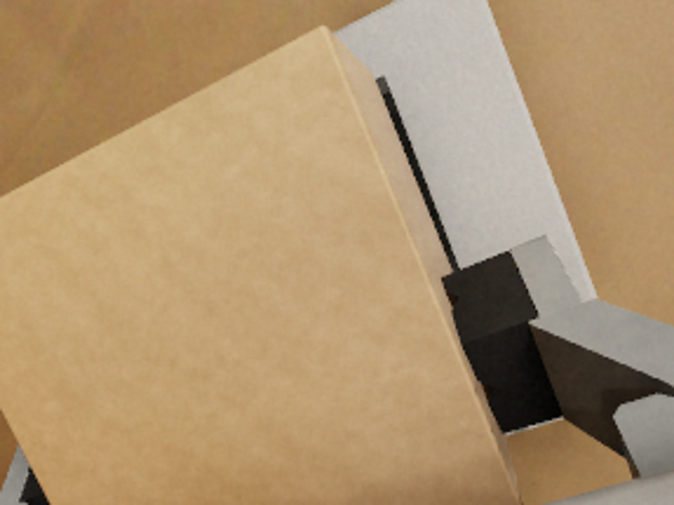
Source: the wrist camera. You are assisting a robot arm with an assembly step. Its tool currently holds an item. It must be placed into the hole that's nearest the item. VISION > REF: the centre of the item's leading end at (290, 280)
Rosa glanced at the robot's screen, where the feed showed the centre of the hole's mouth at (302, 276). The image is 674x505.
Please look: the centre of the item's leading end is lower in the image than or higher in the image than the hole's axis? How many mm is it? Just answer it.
Higher, 0.2 mm

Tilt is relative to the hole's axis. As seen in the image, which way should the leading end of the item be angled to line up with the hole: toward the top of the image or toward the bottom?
bottom

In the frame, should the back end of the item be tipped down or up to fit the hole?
up

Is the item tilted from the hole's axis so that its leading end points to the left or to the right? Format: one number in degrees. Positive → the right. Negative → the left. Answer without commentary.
-2

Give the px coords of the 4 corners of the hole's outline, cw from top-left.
(126, 200), (384, 74), (495, 360), (233, 447)

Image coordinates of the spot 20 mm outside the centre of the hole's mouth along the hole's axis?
(280, 289)

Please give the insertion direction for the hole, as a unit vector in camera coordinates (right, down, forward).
[0.27, -0.20, 0.94]

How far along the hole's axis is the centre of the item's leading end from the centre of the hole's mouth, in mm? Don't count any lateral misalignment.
Unclear when looking along the axis: about 0 to 14 mm. A look from the side would help.

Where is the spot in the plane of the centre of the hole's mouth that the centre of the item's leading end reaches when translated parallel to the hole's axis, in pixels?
(299, 275)

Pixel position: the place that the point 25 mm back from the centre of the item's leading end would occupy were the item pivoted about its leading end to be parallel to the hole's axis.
(258, 298)
